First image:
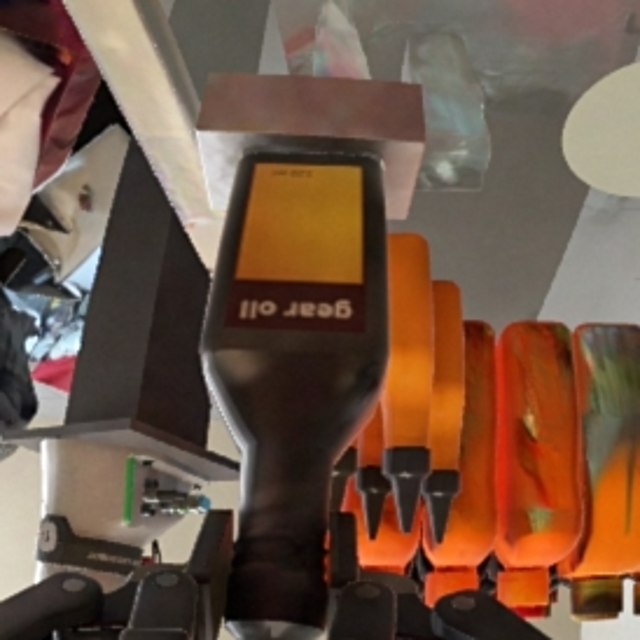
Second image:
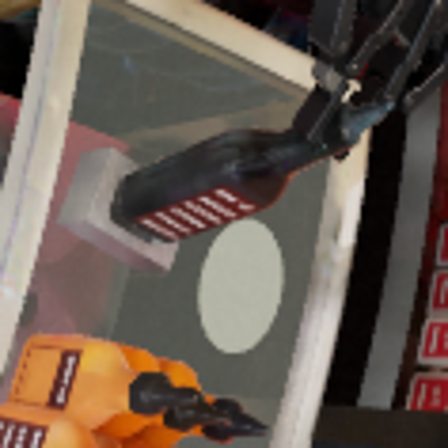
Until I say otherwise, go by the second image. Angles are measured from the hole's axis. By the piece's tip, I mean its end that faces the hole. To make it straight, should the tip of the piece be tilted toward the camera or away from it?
The tip should be tilted 5.5° away from the camera.

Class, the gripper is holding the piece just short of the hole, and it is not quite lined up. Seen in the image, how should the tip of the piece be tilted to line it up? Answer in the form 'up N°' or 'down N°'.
up 11.5°
